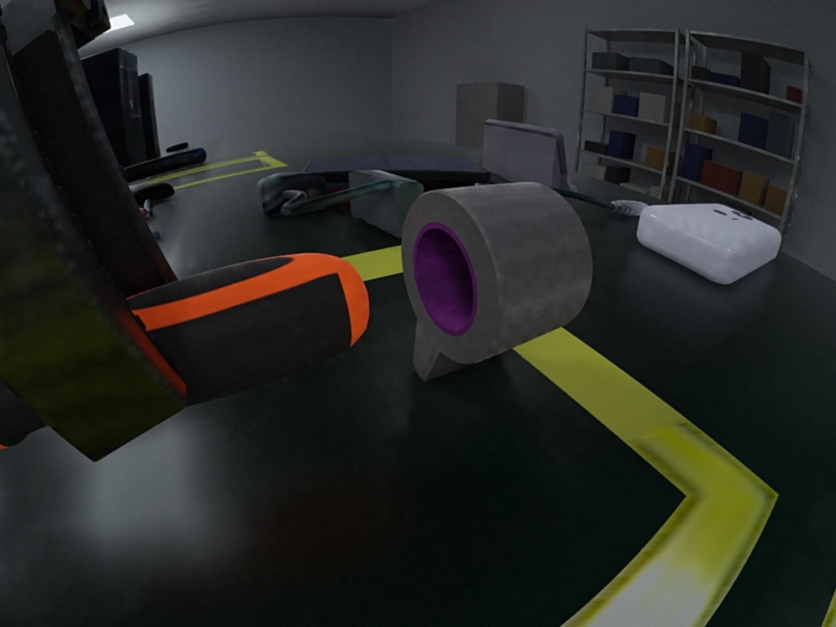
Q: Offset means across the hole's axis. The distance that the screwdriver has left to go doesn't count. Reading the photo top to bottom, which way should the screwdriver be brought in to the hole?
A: Toward the bottom

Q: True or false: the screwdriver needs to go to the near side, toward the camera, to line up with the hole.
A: False

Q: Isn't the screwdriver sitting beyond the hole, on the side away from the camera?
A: No

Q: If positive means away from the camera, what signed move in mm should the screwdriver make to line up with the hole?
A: +1.1 mm
